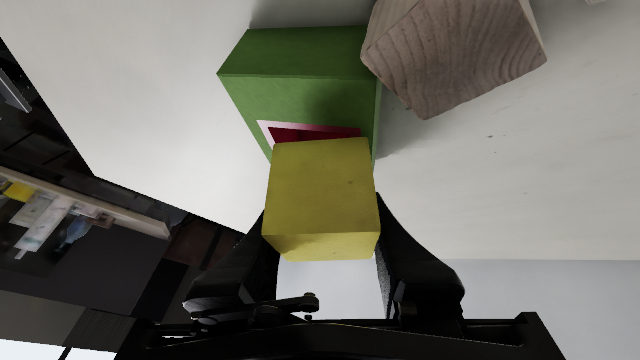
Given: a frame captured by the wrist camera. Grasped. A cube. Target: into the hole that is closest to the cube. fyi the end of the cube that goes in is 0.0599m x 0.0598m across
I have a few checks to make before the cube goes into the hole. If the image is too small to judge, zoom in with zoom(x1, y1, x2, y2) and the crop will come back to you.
zoom(210, 30, 410, 230)
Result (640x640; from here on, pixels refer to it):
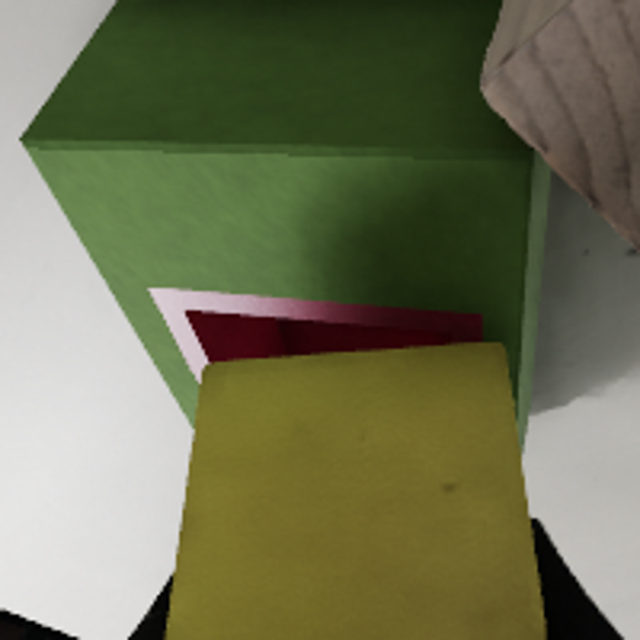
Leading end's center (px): [363, 438]
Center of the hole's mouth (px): [334, 404]
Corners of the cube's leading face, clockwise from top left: [200, 362], [504, 339], [489, 496], [263, 509]
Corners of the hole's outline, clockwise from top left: [181, 308], [452, 332], [460, 483], [253, 454]
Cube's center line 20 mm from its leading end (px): [365, 514]
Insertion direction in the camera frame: [0.24, -0.85, 0.46]
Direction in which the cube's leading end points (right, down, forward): [0.00, -0.85, 0.53]
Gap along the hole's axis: 11.6 mm
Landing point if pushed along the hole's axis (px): [375, 397]
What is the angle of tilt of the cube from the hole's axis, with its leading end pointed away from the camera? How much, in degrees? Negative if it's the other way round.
6
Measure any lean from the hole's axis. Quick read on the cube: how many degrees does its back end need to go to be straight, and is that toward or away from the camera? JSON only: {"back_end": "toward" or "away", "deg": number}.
{"back_end": "away", "deg": 6}
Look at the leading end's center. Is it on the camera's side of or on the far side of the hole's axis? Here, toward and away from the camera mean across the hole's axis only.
Camera's side
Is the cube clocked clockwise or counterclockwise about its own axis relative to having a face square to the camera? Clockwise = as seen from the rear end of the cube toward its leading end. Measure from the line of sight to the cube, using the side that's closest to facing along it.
Counterclockwise
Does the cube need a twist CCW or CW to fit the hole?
It needs a 2° twist CCW.
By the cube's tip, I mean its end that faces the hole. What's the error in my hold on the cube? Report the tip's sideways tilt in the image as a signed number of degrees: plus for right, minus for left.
-13°
